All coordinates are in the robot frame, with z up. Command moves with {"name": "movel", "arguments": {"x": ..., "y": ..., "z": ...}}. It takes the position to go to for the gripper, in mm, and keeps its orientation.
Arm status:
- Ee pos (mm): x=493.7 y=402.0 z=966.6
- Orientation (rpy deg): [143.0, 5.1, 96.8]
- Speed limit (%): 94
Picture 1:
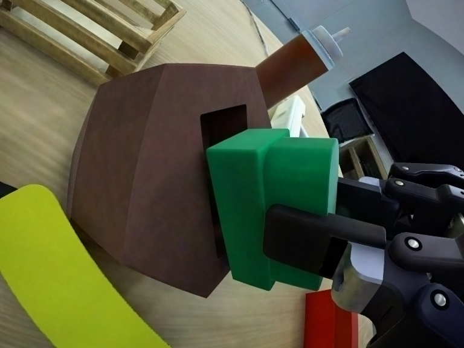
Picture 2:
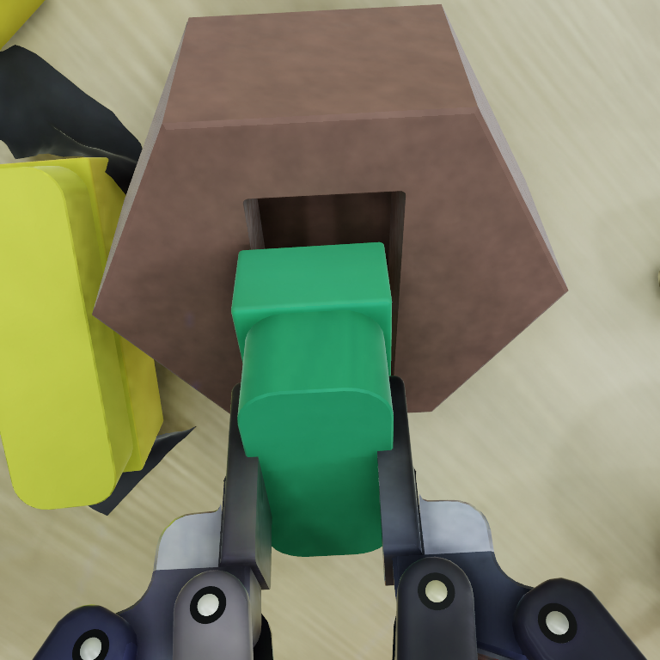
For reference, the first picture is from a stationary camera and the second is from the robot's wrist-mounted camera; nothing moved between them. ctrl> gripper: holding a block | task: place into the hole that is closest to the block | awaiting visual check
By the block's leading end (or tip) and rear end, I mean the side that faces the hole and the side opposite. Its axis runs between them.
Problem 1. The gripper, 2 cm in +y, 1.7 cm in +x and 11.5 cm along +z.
{"name": "movel", "arguments": {"x": 510.7, "y": 422.0, "z": 1081.6}}
